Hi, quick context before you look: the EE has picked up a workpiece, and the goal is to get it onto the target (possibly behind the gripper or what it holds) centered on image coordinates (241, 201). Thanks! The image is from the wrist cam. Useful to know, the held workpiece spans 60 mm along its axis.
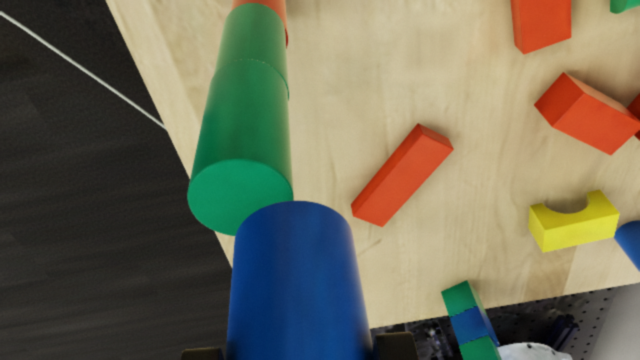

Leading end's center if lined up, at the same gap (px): (238, 250)
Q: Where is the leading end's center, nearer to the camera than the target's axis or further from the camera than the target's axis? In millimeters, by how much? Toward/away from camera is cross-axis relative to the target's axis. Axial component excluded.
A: Nearer, 2.8 mm
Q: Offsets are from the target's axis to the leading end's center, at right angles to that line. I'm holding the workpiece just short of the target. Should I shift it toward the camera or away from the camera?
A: I should shift it away from the camera.
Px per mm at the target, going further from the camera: 2.6
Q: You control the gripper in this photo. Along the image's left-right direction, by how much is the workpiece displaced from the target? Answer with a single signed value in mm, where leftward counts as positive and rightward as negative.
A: -13.9 mm
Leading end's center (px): (294, 242)
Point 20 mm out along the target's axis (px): (237, 256)
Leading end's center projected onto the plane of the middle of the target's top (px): (291, 194)
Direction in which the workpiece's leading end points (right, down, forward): [-0.08, -0.65, 0.75]
